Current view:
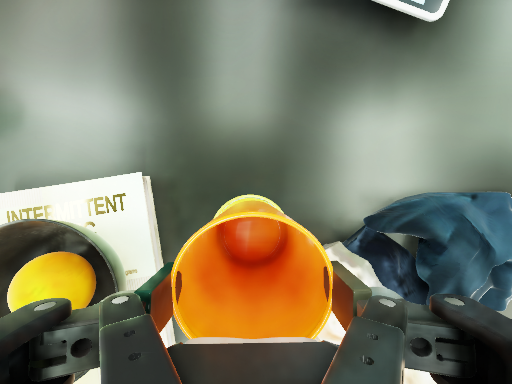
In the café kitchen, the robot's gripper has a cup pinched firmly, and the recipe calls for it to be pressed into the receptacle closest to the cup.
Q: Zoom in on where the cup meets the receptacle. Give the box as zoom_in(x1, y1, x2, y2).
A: zoom_in(170, 170, 330, 330)
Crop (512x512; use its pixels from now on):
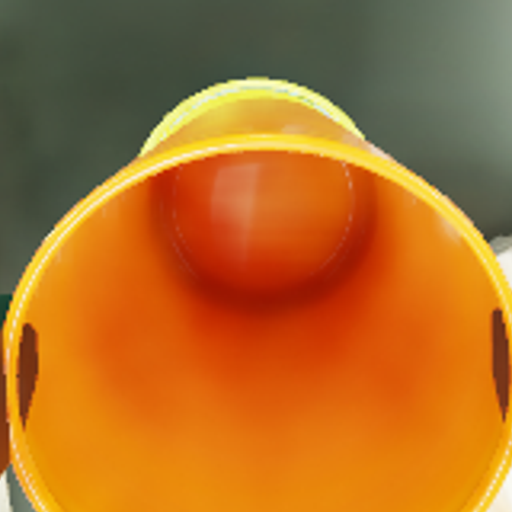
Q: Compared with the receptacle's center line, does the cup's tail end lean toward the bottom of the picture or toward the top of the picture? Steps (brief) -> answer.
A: Leading end at (262, 203)
50 mm back along its center line: (263, 291)
If it were straight, that would be at (267, 245)
The difference has a component of 47.2 px toward the bottom of the picture
At about 5.33 px/mm, that's 47.2 / 5.33 = 8.9 mm
Its tail end leans asin(8.9 / 50) = 10° that way, so its leading end points toward the top of the picture
Final answer: Down
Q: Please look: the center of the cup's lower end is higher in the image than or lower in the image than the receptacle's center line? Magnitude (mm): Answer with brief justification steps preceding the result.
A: Leading end at (262, 203), receptacle at (256, 207)
Gap along the axis ≈ 39.2 mm
Pushed straight in, it lands at (259, 183)
Its miss has a component of 23.9 px toward the top of the picture
Scale that way ≈ 3.3 px/mm
Offset = 23.9 / 3.3 = 7.2 mm
Final answer: 7.2 mm higher
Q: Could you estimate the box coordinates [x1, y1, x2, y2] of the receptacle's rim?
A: [137, 86, 376, 327]
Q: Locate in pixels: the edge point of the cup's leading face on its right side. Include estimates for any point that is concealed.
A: (364, 203)
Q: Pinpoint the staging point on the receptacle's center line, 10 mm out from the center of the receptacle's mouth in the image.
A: (257, 212)
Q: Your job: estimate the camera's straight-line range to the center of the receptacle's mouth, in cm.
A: 23.7 cm
